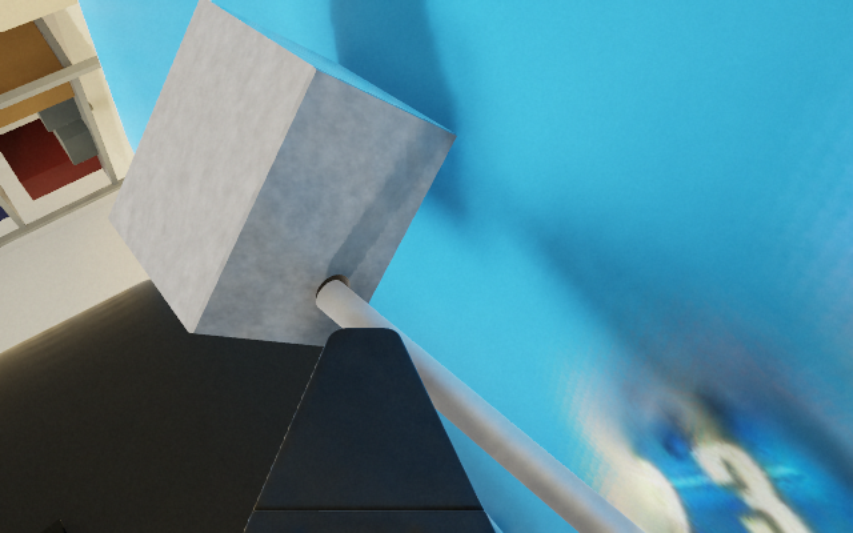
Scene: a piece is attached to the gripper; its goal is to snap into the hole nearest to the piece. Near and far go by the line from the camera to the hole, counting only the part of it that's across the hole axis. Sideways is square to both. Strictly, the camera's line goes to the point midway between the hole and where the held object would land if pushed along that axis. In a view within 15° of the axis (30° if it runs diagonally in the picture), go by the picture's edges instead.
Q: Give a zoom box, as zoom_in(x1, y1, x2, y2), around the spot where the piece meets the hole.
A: zoom_in(270, 240, 480, 450)
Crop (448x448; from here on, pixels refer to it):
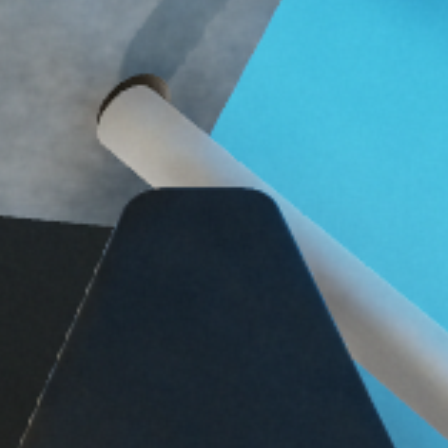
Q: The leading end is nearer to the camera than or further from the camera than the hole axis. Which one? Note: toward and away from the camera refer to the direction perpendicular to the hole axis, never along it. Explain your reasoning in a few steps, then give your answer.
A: Leading end at (122, 112), hole at (134, 109)
Gap along the axis ≈ 0.8 mm
Pushed straight in, it lands at (117, 107)
Its miss has a component of 13.1 px nearer to the camera
Scale that way ≈ 8.25 px/mm
Offset = 13.1 / 8.25 = 1.6 mm
So: Nearer
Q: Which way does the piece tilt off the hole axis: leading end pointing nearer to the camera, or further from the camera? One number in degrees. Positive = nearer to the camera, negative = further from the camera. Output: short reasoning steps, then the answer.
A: If it were straight, the piece would be seen about 46° from end-on
It's seen about 60° from end-on
Its back end leans 60 - 46 = 14° further from the camera, so its leading end points nearer to the camera
So: +14
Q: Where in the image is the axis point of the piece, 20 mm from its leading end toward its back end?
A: (293, 256)
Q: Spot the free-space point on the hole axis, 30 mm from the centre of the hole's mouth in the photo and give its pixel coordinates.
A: (350, 323)
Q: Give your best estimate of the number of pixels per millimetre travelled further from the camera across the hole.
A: 8.2
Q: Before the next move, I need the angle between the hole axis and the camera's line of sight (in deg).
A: 47
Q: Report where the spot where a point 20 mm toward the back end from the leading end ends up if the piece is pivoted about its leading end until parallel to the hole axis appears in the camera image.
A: (259, 249)
